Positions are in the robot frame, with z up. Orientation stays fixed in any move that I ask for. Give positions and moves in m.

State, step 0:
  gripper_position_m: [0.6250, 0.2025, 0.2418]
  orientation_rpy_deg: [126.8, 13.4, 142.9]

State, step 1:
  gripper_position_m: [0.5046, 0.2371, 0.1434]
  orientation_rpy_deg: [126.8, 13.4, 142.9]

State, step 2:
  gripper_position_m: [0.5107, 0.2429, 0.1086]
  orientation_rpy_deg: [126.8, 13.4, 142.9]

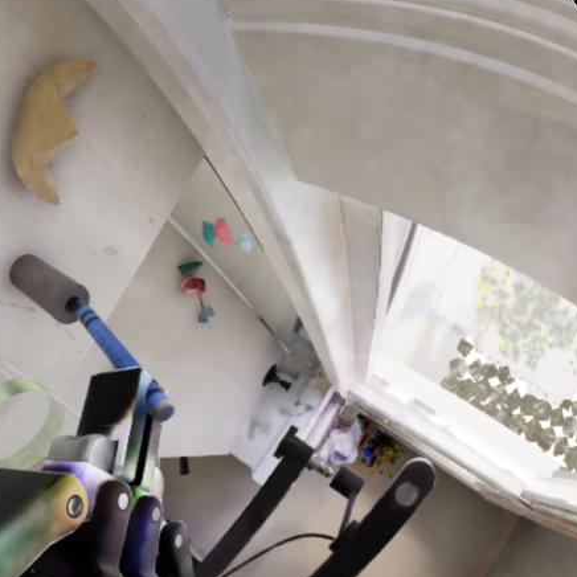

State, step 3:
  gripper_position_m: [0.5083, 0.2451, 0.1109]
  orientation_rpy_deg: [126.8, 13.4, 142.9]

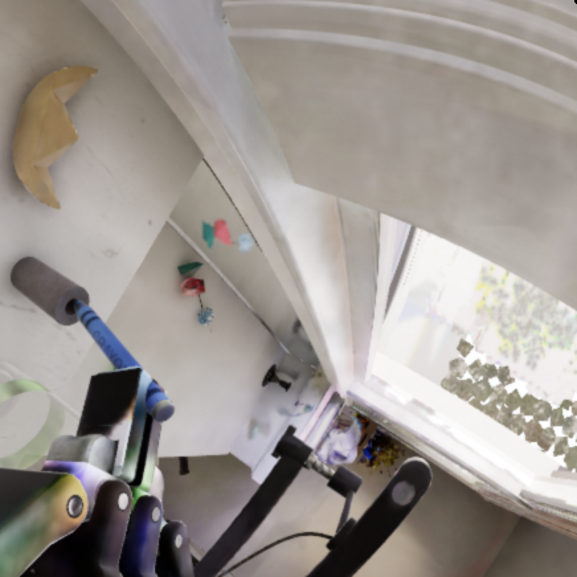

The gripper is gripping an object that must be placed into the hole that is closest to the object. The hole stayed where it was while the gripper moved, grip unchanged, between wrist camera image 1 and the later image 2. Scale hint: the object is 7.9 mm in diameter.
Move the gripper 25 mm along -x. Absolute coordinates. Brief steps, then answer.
Now at [0.5083, 0.2451, 0.1109]
Move by [-0.0250, 0.0000, 0.0000]
x: 0.5083 - 0.0250 = 0.4833
y: 0.2451 + 0.0000 = 0.2451
z: 0.1109 + 0.0000 = 0.1109
=> [0.4833, 0.2451, 0.1109]
